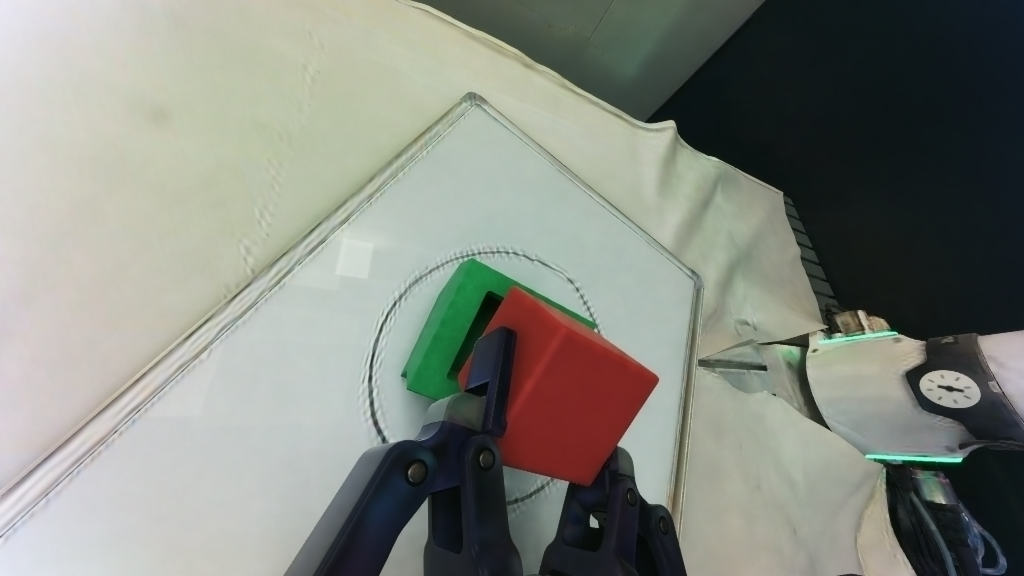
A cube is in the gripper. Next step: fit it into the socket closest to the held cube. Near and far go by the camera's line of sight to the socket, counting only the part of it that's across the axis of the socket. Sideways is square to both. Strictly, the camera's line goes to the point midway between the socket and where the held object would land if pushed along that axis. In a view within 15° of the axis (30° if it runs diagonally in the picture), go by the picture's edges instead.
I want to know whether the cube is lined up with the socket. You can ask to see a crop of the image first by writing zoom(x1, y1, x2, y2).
zoom(330, 220, 620, 510)
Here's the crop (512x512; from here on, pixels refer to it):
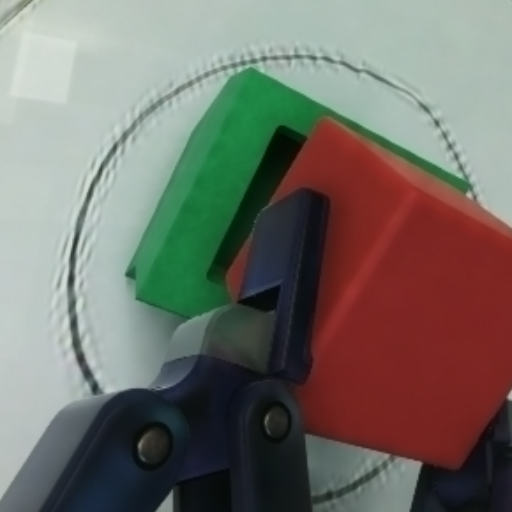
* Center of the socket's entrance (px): (314, 231)
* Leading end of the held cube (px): (345, 230)
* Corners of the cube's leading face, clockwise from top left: (320, 112), (456, 188), (367, 330), (222, 276)
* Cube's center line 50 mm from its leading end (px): (439, 348)
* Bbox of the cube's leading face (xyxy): [222, 112, 456, 330]
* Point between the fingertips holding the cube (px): (386, 237)
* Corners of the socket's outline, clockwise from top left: (279, 122), (411, 190), (347, 335), (203, 278)
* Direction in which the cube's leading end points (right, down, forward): [-0.32, -0.27, 0.91]
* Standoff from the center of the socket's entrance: 25 mm
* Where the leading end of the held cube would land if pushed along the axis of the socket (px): (317, 214)
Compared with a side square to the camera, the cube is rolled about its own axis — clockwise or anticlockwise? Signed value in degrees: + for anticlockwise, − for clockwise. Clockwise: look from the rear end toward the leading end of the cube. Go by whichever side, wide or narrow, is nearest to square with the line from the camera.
+23
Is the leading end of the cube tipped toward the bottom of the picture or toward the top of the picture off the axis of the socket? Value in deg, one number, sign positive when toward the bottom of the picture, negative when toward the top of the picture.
-13
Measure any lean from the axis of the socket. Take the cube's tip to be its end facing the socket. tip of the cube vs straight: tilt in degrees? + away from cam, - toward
-9°
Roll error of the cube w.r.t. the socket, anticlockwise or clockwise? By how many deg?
Clockwise, 1 degree
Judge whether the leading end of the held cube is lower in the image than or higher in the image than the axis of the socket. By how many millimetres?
Higher, 5 mm
